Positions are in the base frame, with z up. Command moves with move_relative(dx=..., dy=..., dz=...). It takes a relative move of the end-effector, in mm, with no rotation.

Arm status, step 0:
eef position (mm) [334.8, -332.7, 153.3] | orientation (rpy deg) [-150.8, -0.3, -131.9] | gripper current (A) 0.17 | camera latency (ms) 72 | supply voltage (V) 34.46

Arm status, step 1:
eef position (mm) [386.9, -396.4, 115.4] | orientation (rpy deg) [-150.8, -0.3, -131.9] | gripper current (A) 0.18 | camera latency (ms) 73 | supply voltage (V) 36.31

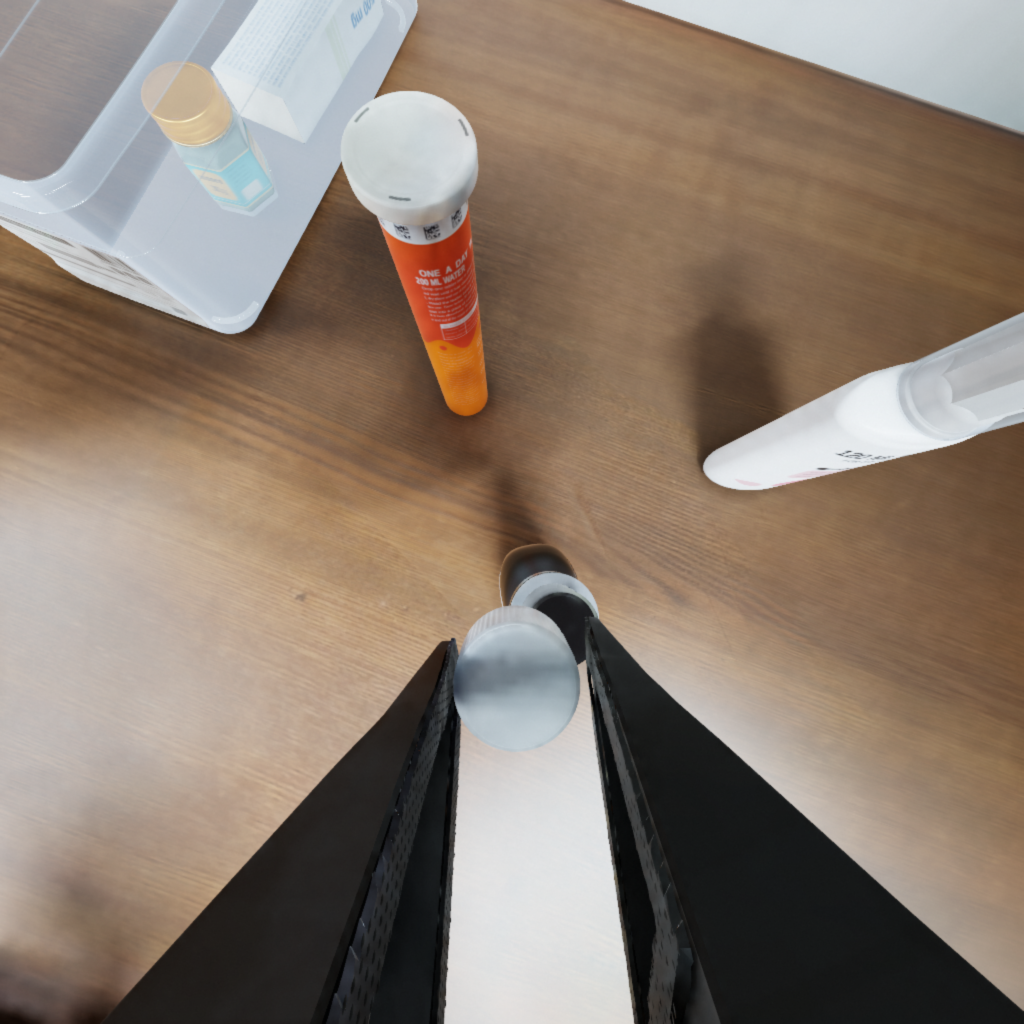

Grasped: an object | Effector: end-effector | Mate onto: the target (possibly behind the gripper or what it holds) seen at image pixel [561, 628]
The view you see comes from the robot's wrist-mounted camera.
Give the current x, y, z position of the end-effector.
[386.9, -396.4, 115.4]
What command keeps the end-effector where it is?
move_relative(dx=0.0, dy=0.0, dz=0.0)
